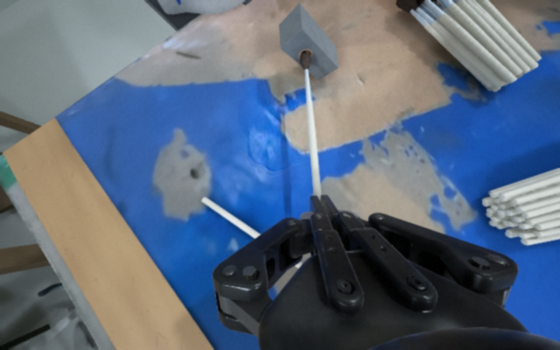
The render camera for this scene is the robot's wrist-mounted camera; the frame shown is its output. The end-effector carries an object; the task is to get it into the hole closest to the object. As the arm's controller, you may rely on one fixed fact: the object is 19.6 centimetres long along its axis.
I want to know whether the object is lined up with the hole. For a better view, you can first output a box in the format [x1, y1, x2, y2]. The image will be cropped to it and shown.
[260, 20, 360, 120]
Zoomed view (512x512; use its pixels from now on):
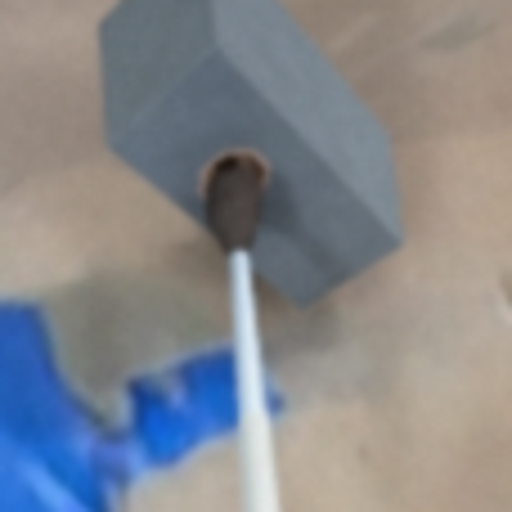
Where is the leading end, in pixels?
[231, 176]
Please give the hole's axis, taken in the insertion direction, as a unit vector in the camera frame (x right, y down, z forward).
[-0.05, -0.98, 0.22]
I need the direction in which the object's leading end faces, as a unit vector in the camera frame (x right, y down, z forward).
[-0.05, -0.98, 0.21]
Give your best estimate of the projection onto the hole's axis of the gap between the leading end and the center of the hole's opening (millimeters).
2.5
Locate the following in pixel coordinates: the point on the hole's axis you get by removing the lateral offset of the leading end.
[234, 189]
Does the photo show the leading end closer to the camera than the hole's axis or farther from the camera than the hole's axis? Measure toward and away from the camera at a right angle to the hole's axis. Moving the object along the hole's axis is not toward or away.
Closer
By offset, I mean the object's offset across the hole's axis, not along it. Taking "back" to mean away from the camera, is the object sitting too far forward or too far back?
too far forward
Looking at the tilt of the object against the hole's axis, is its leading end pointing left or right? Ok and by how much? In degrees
0.3 degrees right
